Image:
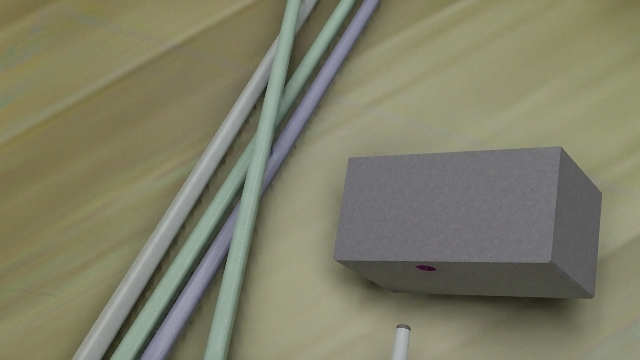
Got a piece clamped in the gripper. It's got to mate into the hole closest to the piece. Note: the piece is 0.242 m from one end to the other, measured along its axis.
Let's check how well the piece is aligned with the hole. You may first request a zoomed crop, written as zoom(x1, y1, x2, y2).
zoom(360, 230, 480, 350)
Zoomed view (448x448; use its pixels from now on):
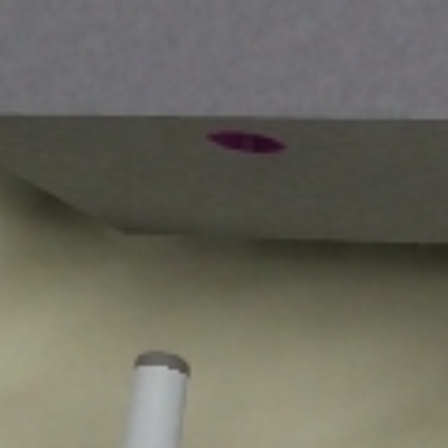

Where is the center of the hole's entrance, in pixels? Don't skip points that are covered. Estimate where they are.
x=246, y=142

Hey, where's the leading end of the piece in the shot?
x=163, y=360

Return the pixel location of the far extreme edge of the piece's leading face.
x=161, y=370

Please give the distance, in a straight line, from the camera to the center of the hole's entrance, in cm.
27.8 cm

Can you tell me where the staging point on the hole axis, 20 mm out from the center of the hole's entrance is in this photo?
x=212, y=406

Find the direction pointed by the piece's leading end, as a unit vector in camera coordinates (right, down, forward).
[0.17, -0.86, 0.47]

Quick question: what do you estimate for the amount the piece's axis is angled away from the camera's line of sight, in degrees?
69.3°

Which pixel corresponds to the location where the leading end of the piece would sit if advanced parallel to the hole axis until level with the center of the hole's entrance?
x=193, y=135

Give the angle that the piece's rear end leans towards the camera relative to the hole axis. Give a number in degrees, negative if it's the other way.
+10.5
